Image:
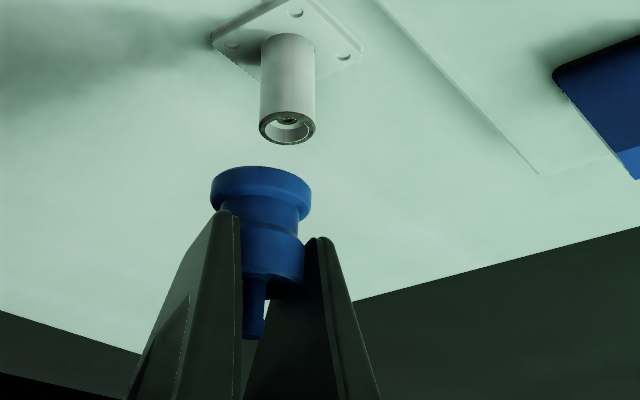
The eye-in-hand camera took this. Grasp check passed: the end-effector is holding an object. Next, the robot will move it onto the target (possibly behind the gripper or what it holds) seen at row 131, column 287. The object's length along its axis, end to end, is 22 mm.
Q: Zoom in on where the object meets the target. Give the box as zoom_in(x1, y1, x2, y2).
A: zoom_in(150, 40, 470, 360)
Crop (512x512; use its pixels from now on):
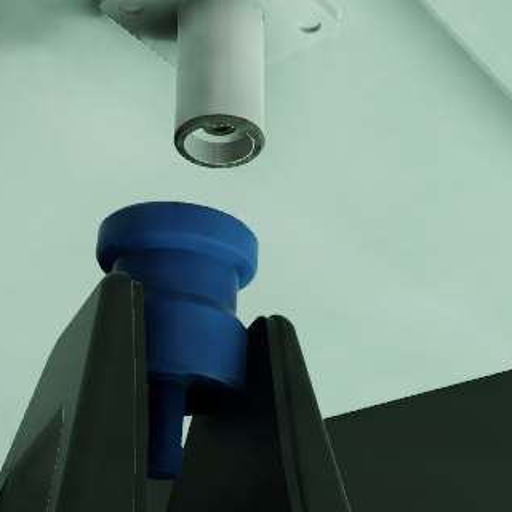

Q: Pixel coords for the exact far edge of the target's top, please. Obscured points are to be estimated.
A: (218, 170)

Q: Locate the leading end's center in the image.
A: (179, 234)

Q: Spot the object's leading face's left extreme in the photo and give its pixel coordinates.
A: (98, 229)

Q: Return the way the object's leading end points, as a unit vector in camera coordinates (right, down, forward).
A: [0.04, -0.91, 0.42]

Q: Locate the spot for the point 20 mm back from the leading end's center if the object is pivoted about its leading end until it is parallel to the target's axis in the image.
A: (173, 445)

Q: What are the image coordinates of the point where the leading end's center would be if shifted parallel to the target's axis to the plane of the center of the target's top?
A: (181, 159)

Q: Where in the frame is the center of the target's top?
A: (219, 145)

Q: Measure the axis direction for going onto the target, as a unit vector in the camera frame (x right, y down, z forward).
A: [-0.01, -0.88, 0.48]

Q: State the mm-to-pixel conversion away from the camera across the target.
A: 6.1

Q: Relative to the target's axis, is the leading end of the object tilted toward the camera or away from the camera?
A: toward

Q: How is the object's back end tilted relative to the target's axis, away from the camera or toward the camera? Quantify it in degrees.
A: away, 4°

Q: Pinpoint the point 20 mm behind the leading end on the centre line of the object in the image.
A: (161, 450)

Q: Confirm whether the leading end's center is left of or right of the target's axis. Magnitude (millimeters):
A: left, 3 mm

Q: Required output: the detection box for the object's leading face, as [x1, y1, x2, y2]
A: [98, 197, 258, 267]

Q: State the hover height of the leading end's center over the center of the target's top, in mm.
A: 8 mm

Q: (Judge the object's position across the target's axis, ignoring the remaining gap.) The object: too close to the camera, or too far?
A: Too far
